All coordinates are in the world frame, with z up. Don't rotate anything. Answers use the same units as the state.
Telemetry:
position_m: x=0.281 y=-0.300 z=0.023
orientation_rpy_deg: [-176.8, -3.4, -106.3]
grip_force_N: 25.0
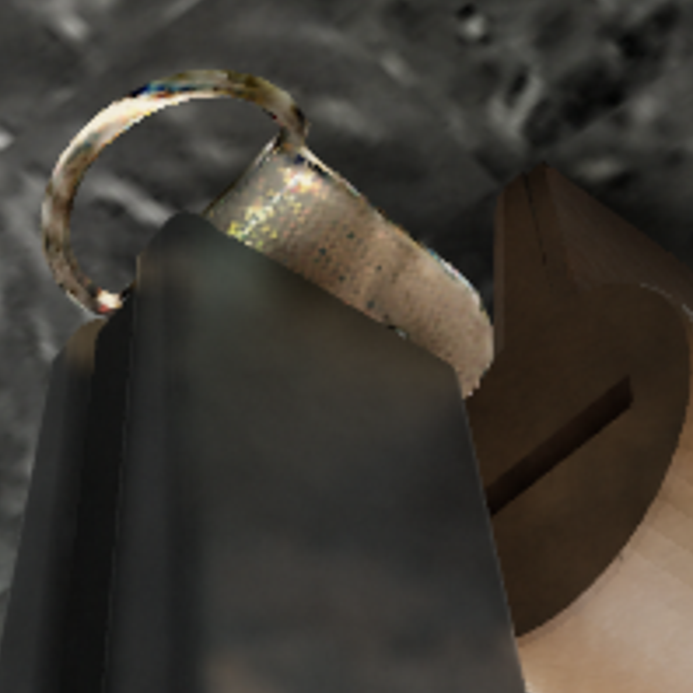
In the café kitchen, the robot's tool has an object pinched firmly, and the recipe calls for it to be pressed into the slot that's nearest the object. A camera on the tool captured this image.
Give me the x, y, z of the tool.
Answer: x=0.281 y=-0.300 z=0.023
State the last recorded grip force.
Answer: 25.0 N
